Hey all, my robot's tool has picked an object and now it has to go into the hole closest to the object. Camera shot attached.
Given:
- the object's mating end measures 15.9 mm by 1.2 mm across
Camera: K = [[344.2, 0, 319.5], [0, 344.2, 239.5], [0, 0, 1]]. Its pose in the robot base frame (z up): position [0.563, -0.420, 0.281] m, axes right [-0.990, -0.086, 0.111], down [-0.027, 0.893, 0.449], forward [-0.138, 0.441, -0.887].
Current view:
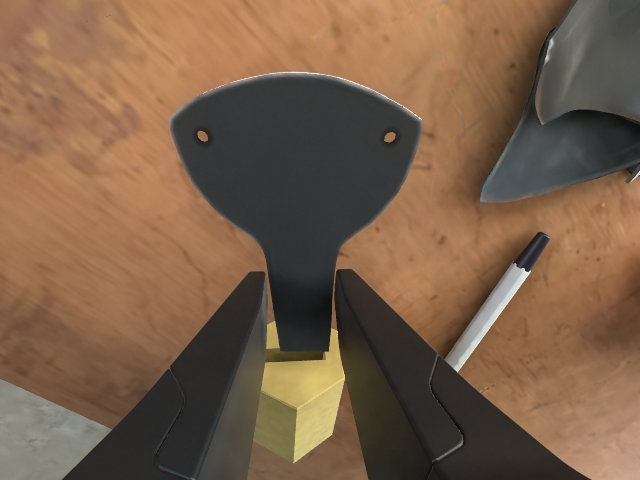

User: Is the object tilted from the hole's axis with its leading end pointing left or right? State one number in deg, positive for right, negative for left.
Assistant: 5
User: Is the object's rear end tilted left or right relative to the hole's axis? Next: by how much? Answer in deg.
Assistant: Left, 5 degrees
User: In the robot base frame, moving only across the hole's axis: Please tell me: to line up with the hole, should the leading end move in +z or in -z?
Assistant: -z
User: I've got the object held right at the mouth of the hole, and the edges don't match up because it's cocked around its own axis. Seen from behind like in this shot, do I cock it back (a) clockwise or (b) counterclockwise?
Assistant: b
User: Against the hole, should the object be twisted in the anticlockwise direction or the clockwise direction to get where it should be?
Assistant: anticlockwise
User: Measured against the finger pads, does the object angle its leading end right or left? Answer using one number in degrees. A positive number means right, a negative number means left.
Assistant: 2
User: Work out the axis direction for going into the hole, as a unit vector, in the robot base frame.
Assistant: [-0.04, 0.97, -0.22]
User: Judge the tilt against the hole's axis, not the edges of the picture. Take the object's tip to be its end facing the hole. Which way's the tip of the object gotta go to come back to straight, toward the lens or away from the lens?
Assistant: Away
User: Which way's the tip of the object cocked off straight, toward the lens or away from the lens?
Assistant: Toward
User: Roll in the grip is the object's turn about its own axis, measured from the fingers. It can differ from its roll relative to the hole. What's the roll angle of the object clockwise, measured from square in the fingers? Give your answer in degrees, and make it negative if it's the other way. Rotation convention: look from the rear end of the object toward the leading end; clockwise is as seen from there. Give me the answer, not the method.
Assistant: 6
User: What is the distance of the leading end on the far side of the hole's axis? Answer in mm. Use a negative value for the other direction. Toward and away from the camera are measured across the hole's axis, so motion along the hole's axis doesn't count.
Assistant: -4
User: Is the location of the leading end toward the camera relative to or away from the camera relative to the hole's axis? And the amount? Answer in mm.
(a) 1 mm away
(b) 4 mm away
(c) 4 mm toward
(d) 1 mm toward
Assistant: c
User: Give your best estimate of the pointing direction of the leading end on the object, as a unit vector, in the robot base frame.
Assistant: [-0.10, 0.99, -0.09]
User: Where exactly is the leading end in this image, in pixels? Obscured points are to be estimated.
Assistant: [304, 350]
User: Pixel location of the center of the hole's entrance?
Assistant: [294, 354]
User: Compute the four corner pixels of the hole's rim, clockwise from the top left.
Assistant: [263, 348], [324, 346], [325, 359], [263, 362]
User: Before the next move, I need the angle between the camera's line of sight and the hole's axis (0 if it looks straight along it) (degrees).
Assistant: 32 degrees
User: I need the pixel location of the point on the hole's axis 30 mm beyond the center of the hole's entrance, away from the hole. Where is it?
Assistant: [297, 290]
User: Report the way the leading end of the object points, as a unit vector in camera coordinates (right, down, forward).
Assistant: [0.01, 0.85, 0.53]
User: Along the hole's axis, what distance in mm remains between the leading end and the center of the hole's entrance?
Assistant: 9 mm
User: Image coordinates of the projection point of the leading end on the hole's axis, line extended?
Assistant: [295, 337]
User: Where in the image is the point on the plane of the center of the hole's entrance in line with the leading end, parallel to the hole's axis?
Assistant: [303, 367]
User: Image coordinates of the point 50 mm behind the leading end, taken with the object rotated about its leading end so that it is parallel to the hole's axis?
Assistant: [315, 207]
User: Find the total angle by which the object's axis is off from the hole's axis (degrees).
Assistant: 9 degrees
